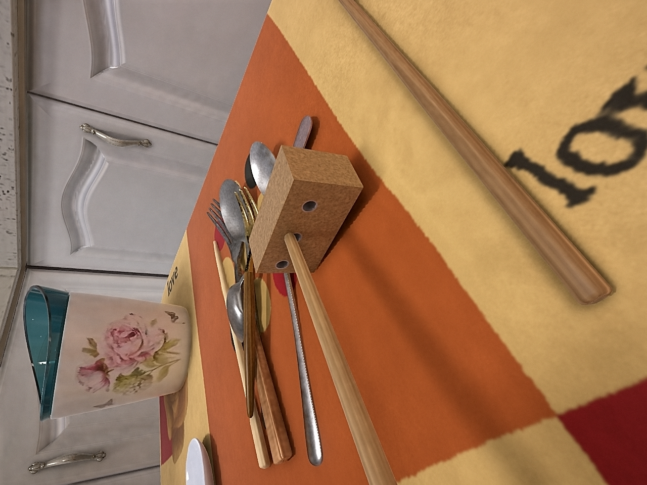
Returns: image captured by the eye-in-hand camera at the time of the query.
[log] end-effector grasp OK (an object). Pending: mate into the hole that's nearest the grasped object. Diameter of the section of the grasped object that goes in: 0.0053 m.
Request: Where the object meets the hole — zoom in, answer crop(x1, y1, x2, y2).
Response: crop(230, 210, 330, 310)
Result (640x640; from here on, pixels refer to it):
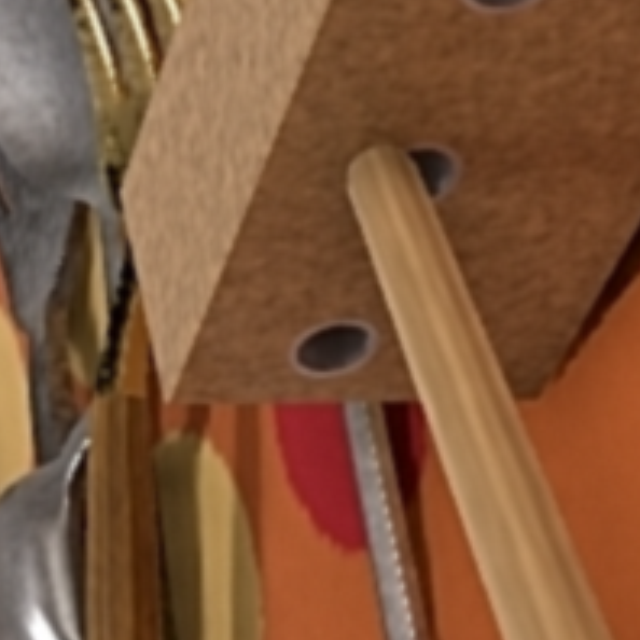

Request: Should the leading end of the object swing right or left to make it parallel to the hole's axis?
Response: Right

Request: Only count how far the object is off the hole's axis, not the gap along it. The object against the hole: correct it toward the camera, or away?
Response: away

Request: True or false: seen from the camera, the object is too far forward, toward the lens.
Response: True

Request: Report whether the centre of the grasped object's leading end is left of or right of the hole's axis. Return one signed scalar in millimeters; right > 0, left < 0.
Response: -2.3

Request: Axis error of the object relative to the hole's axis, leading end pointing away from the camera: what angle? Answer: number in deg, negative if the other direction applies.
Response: +11
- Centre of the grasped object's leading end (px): (378, 168)
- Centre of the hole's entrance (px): (414, 177)
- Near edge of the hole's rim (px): (407, 151)
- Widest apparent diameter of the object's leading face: 72 px
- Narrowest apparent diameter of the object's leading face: 55 px
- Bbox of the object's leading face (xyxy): [343, 139, 413, 196]

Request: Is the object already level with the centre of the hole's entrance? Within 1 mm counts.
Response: Yes
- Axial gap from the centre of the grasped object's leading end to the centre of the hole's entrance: 0.6 mm
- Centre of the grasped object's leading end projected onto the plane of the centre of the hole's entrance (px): (376, 161)
